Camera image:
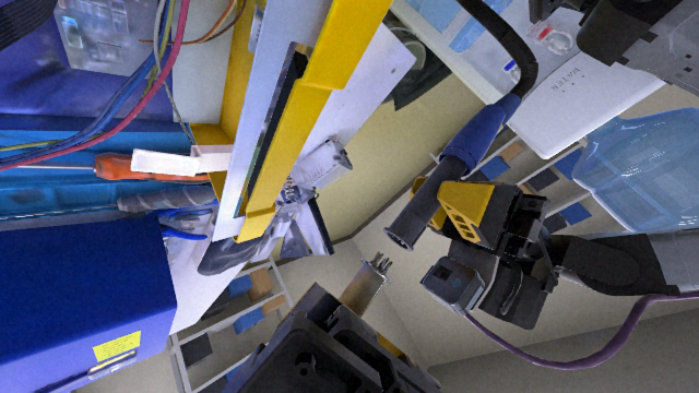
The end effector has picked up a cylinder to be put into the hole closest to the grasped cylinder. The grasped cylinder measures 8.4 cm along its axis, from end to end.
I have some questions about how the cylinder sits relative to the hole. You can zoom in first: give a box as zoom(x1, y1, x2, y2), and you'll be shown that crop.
zoom(330, 210, 440, 320)
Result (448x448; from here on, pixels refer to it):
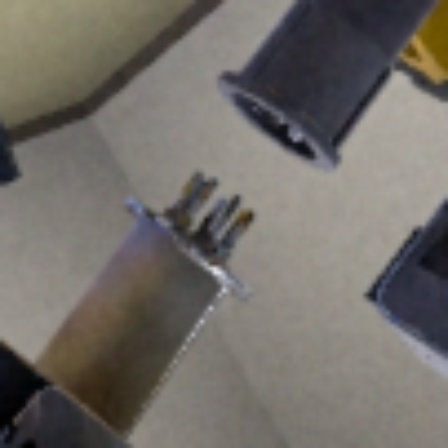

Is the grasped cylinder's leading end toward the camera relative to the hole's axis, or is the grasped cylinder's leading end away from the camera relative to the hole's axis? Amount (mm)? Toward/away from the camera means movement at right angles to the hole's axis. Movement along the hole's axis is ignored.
Hard to tell from this view: probably between 27.0 mm toward and 6.0 mm toward. A closer look or another angle would help.

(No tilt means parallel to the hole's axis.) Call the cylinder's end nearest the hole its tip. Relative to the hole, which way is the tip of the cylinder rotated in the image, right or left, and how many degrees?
Left, 2 degrees
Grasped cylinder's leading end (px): (226, 192)
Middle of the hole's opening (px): (272, 126)
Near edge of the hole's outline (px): (279, 118)
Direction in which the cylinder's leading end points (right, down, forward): [0.62, -0.74, 0.27]
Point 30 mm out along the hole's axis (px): (184, 242)
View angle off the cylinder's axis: 81°
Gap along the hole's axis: 18.2 mm
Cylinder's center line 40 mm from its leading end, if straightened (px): (94, 366)
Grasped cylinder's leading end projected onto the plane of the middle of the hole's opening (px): (282, 119)
